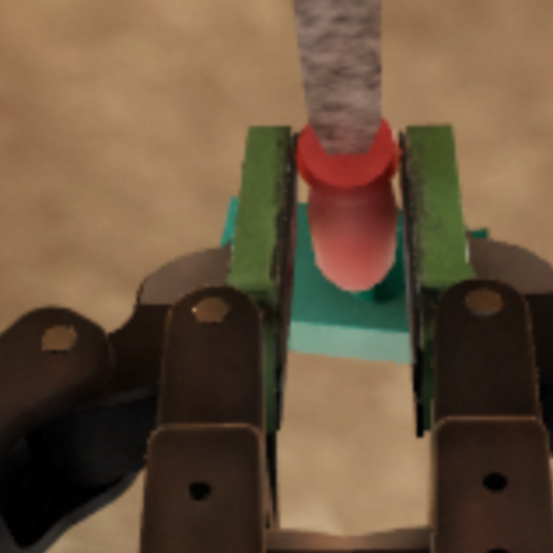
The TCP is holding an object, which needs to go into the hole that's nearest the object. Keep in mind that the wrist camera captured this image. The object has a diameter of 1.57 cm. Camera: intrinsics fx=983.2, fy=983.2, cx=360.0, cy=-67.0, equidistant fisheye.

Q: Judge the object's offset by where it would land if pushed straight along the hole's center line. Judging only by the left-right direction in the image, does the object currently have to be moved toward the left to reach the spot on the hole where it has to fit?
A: No
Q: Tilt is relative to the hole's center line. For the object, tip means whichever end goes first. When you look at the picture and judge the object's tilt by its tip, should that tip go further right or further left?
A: The tip should go further right.
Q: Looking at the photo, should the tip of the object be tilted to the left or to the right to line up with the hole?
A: To the right.
